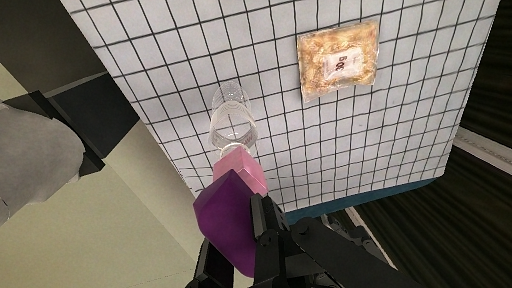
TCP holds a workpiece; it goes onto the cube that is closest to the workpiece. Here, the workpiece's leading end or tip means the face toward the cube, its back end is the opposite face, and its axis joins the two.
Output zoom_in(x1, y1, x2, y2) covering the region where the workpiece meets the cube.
zoom_in(150, 108, 330, 288)
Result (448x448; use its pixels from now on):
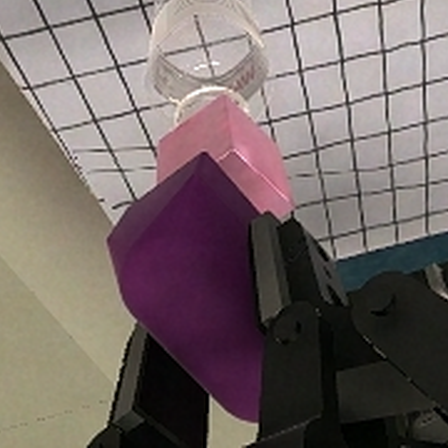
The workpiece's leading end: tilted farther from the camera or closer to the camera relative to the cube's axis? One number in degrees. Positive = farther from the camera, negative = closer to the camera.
18.4
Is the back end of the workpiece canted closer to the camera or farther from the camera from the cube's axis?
closer
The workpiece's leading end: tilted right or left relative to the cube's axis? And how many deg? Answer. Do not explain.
5.8 deg right
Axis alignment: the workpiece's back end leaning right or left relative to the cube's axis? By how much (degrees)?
5.8 deg left
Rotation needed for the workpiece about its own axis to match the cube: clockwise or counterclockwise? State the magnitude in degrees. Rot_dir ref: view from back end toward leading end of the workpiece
1.0 deg counterclockwise
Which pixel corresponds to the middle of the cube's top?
[227, 207]
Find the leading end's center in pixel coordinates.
[231, 255]
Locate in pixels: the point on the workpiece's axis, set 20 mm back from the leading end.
[228, 299]
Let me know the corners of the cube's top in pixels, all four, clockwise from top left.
[151, 205], [233, 149], [298, 208], [222, 257]
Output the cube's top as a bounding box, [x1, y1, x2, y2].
[151, 149, 298, 257]
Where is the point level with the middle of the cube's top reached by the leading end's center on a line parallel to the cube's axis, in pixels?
[227, 208]
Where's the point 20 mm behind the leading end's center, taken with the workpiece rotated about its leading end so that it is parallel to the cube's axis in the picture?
[237, 317]
